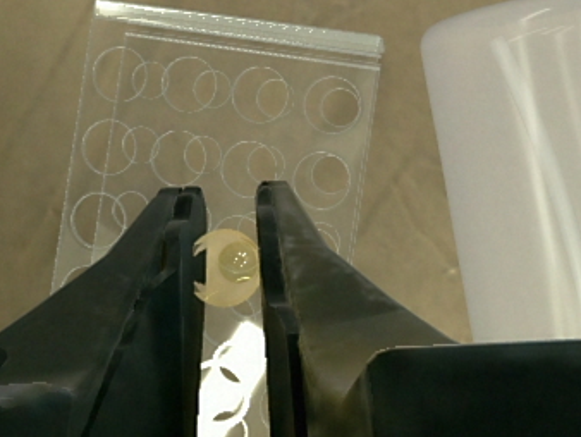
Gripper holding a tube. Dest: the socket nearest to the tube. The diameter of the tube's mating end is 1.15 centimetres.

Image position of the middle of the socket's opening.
(237, 244)
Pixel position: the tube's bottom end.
(239, 261)
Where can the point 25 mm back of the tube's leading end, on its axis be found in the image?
(235, 263)
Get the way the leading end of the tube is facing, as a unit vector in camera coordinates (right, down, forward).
[-0.03, 0.18, 0.98]
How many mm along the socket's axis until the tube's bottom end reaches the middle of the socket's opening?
Unclear from nearly end-on: about 0 to 10 mm. A look from the side would help.
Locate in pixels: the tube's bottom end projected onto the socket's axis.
(235, 245)
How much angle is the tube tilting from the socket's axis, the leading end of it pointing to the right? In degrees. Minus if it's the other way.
-9
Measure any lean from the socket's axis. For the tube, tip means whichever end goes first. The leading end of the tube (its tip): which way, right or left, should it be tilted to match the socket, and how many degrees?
Right, 9°
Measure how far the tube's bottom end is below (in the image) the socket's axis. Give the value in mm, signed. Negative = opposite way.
+3.8
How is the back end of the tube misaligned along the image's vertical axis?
Tilted up
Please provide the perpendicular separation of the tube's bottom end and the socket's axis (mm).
3.9
